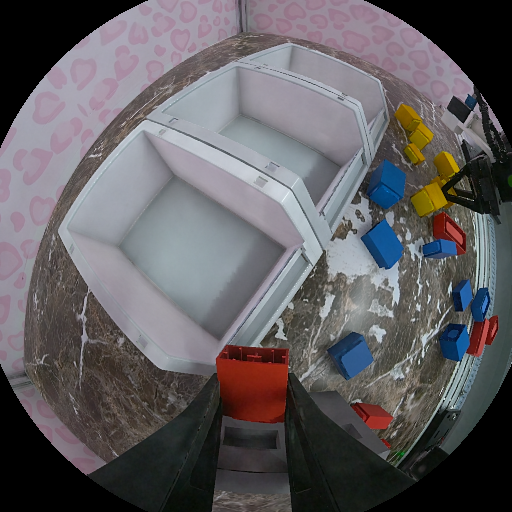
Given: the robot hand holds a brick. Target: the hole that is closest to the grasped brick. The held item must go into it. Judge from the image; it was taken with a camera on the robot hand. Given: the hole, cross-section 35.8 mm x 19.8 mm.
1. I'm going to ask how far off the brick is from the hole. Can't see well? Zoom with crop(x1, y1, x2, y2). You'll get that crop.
crop(190, 310, 360, 480)
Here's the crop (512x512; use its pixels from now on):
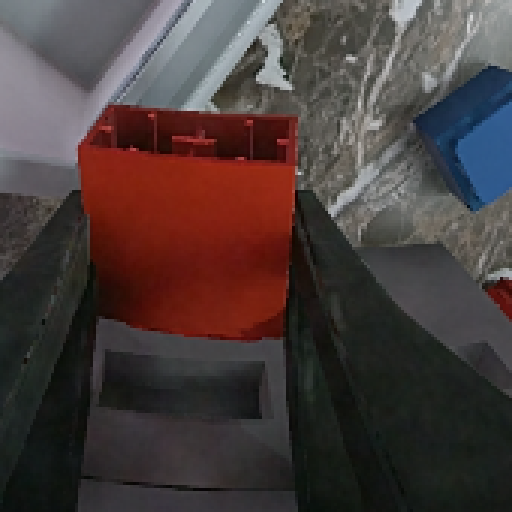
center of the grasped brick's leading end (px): (197, 318)
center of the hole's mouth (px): (183, 386)
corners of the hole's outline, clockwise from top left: (104, 349), (265, 362), (274, 418), (90, 405)
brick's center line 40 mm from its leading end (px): (193, 150)
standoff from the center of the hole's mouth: 24.8 mm
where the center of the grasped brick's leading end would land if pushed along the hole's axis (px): (185, 402)
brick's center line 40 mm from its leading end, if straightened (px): (219, 132)

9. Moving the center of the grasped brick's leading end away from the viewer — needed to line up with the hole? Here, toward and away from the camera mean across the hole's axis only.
yes

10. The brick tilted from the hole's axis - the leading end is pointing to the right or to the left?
right

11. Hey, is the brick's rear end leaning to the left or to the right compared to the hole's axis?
left

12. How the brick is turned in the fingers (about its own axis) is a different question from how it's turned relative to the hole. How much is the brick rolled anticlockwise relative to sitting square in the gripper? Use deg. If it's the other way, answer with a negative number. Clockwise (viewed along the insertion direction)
-10

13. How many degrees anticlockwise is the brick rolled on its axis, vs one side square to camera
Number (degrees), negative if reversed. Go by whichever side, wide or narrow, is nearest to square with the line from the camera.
-11

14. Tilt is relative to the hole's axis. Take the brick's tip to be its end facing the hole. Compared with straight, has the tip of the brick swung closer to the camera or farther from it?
farther

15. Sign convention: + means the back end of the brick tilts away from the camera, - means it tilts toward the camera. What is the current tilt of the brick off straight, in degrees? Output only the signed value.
-11

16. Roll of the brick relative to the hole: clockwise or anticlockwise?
clockwise
